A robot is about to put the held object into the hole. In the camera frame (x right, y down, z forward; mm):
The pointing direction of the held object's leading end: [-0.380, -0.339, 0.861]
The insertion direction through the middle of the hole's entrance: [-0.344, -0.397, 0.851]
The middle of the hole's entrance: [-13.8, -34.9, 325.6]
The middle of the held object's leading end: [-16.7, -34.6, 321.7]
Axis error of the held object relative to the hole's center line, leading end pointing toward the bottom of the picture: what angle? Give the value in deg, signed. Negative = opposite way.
3
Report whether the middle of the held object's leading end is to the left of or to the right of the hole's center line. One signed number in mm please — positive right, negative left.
-4.0
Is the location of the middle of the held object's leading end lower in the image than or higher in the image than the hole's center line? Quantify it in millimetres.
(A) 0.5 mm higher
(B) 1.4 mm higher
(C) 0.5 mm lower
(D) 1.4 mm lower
B
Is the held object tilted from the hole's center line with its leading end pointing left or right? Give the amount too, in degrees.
2 degrees left
